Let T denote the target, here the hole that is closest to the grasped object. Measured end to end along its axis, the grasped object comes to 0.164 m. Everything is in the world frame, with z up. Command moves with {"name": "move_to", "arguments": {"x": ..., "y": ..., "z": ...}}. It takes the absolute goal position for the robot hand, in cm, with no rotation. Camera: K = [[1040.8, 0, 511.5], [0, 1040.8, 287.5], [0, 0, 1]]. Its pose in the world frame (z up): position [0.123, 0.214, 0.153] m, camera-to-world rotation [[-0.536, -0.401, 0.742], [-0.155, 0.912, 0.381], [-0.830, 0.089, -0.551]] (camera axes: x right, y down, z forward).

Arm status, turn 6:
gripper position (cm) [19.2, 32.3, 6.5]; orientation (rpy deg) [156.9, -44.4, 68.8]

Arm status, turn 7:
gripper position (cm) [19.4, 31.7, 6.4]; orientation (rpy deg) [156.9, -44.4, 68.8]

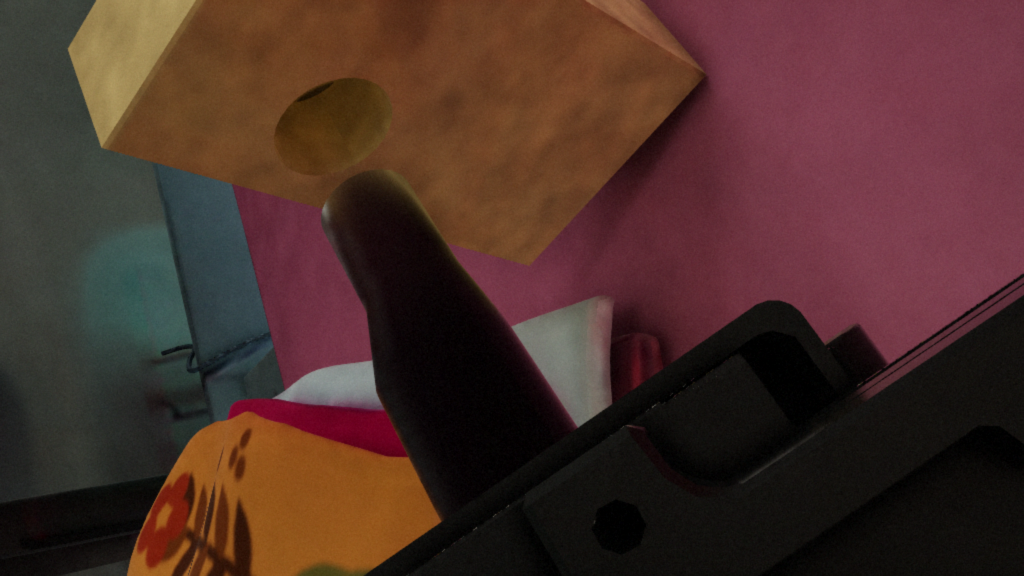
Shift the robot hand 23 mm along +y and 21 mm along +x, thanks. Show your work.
Now at [19.4, 31.7, 6.4]
Move by [2.1, 2.3, 0.0]
x: 19.4 + 2.1 = 21.5
y: 31.7 + 2.3 = 34.0
z: 6.4 + 0.0 = 6.4
Answer: {"name": "move_to", "arguments": {"x": 21.5, "y": 34.0, "z": 6.4}}
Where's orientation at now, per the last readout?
[156.9, -44.4, 68.8]
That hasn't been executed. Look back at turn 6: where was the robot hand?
[19.2, 32.3, 6.5]
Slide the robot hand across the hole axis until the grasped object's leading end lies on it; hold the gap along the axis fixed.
{"name": "move_to", "arguments": {"x": 19.3, "y": 31.6, "z": 6.3}}
